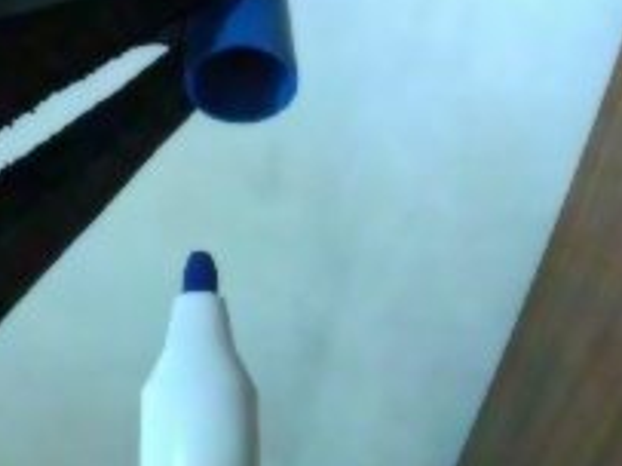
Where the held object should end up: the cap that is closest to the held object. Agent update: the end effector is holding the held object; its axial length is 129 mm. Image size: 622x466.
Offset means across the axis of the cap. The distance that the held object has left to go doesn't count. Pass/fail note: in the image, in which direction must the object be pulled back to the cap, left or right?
Right

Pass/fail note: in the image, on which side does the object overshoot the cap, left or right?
Left

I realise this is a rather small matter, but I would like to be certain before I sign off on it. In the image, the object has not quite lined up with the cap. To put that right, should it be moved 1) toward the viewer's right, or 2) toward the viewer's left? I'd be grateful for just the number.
1

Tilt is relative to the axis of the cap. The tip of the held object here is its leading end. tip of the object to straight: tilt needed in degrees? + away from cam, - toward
+14.5°
